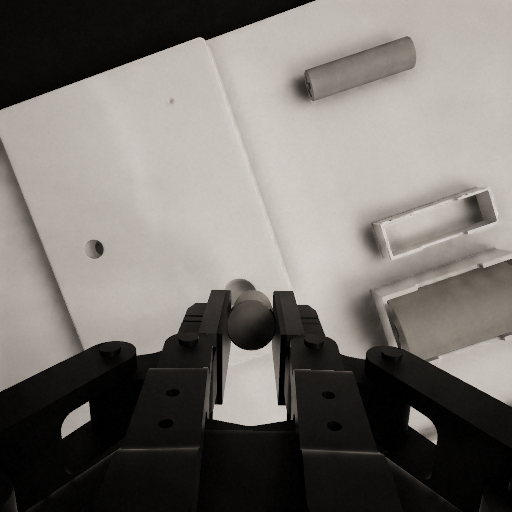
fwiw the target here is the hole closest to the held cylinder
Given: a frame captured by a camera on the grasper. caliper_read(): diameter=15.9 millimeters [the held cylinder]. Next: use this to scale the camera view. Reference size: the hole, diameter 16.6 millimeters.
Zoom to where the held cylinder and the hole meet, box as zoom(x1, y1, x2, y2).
zoom(170, 230, 310, 370)
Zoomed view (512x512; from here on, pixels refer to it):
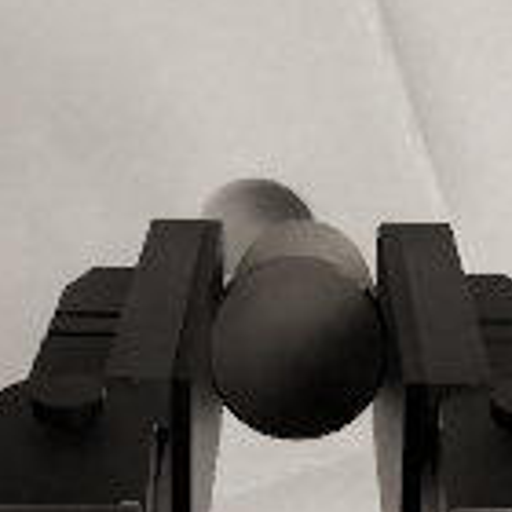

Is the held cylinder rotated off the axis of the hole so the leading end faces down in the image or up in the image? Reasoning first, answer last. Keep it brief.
Leading end at [303, 288]
30 mm back along its center line: [299, 321]
If it were straight, that would be at [298, 355]
The difference has a component of 34.3 px up in the image
At about 10.05 px/mm, that's 34.3 / 10.05 = 3.4 mm
Its back end leans asin(3.4 / 30) = 7° that way, so its leading end points down in the image
Answer: down

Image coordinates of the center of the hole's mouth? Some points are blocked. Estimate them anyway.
[253, 242]

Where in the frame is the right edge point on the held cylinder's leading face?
[372, 288]

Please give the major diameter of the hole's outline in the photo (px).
128 px

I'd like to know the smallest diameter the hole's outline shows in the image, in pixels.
125 px

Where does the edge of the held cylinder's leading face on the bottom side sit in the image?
[303, 358]

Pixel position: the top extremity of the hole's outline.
[253, 178]

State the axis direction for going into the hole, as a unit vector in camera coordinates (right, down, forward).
[0.01, -0.10, 0.99]

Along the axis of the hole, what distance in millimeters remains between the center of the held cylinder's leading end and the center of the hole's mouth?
Can't tell exactly when looking along the axis: about 16 to 38 mm. A look from the side would help.

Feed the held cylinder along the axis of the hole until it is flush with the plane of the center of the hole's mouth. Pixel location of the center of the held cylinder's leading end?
[306, 245]

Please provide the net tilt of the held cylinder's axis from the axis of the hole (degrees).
7°
